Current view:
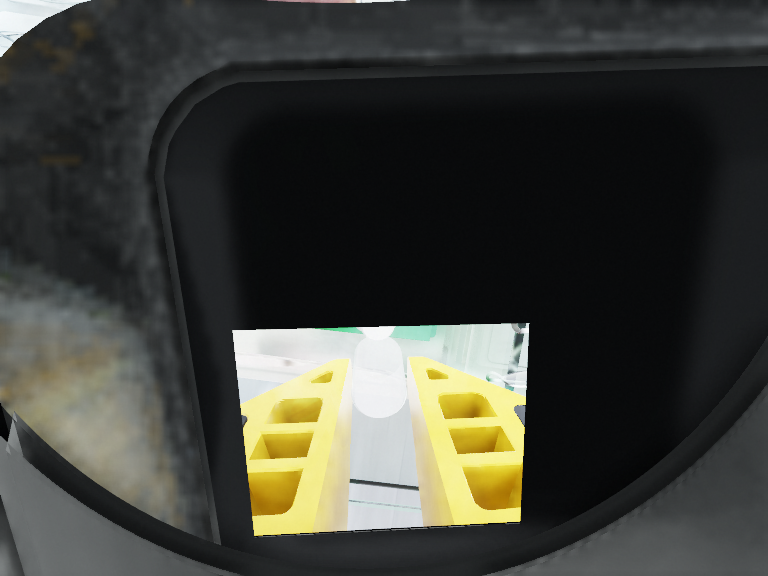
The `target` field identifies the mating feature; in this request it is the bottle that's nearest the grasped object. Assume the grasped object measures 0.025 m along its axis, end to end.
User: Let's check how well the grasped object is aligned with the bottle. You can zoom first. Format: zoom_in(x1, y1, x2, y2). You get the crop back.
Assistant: zoom_in(290, 280, 420, 410)
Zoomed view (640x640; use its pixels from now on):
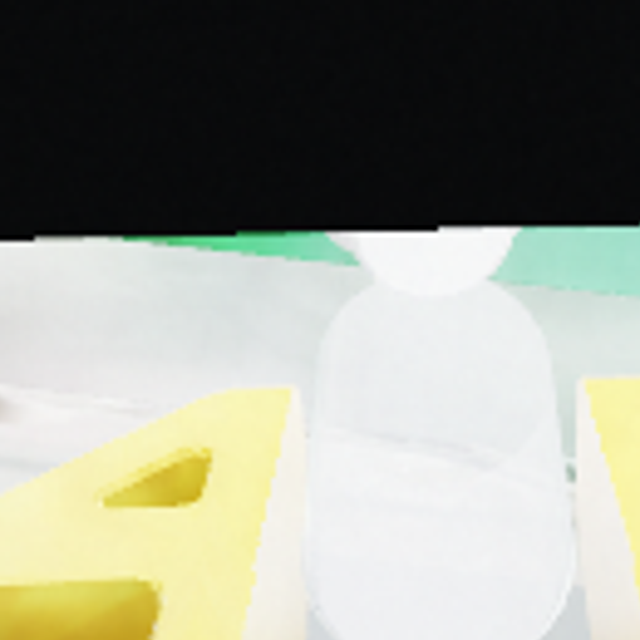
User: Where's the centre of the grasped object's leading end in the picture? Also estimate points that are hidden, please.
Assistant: (433,378)
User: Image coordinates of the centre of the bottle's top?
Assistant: (430,223)
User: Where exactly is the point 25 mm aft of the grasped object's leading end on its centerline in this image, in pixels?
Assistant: (438,573)
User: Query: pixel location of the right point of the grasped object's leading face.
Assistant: (551,377)
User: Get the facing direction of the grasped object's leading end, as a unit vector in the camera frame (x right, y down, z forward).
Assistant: [-0.03, -0.28, 0.96]
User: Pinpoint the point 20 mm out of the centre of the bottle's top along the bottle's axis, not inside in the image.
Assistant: (433,286)
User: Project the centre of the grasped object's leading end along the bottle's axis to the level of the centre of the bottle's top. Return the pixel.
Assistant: (431,323)
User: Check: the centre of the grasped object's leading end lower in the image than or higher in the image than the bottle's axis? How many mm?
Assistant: lower, 8 mm
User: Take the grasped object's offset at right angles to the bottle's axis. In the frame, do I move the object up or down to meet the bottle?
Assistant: up
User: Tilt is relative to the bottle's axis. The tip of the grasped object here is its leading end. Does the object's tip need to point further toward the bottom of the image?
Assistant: Yes
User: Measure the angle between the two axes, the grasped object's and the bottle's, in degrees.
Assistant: 10 degrees
